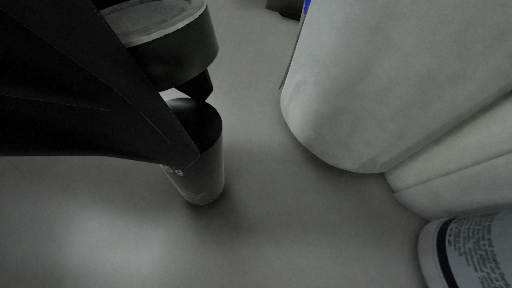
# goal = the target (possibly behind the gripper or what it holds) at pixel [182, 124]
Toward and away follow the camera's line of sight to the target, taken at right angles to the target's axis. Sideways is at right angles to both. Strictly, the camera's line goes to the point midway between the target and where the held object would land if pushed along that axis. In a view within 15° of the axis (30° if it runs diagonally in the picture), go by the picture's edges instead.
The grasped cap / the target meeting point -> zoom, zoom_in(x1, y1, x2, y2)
zoom_in(30, 0, 270, 240)
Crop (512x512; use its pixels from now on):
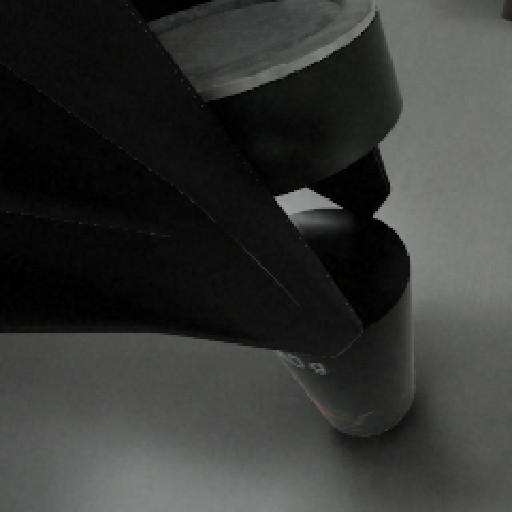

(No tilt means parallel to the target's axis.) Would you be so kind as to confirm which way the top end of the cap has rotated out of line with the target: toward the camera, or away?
Away

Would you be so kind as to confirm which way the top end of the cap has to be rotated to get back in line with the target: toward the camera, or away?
Toward

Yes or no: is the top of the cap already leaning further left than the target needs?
yes

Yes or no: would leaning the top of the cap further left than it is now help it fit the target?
no

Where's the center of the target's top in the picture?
(326, 266)

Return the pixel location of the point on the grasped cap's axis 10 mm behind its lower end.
(238, 54)

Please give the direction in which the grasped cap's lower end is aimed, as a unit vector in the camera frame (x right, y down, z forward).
[0.12, 0.59, 0.80]

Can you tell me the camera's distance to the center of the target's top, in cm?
9.7 cm

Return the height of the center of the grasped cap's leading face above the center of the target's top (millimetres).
36.3

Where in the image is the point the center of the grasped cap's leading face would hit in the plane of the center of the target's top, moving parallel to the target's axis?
(327, 266)
